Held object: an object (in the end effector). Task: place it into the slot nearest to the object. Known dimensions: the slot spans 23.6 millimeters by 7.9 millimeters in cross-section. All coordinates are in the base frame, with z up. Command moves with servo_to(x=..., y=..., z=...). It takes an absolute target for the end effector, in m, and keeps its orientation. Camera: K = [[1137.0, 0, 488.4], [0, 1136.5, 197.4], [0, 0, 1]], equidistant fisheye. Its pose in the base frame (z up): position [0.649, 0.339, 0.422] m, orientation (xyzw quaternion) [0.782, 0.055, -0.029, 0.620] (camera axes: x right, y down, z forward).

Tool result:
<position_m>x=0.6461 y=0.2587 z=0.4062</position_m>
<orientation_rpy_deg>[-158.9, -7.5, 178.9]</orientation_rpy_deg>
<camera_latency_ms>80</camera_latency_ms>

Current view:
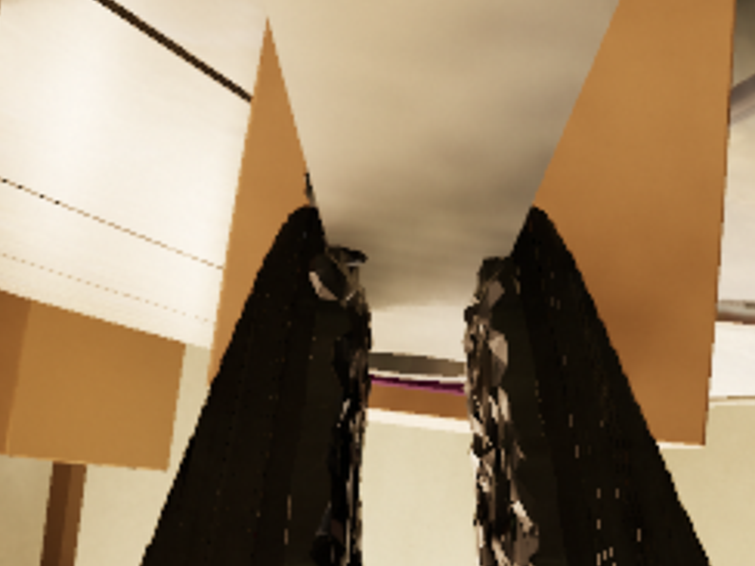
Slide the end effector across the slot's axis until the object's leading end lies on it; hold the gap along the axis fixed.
servo_to(x=0.6525, y=0.2586, z=0.4056)
